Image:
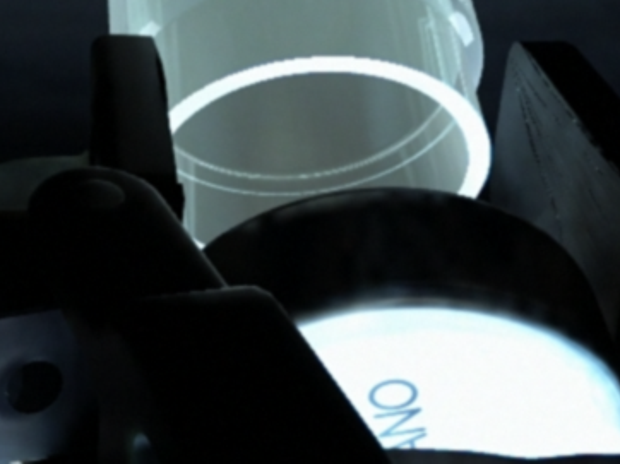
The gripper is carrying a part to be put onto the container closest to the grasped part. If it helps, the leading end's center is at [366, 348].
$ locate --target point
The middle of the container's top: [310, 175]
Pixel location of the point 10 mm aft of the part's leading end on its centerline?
[383, 433]
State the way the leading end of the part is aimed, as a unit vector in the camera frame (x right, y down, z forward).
[0.03, -0.57, 0.82]
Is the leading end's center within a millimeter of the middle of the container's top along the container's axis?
no
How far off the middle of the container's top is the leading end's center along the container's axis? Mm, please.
21.9 mm
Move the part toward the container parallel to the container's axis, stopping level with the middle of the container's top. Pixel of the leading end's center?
[336, 172]
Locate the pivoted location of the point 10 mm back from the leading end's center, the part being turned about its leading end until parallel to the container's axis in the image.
[381, 442]
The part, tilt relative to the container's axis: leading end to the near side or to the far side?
far side
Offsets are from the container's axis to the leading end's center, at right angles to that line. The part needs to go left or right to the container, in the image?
Left
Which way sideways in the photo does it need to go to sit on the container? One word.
left
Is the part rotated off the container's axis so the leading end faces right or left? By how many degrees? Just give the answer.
left, 2 degrees
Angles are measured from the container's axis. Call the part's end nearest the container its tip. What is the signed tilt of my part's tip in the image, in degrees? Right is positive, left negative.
-2°
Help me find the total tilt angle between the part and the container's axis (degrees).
9 degrees
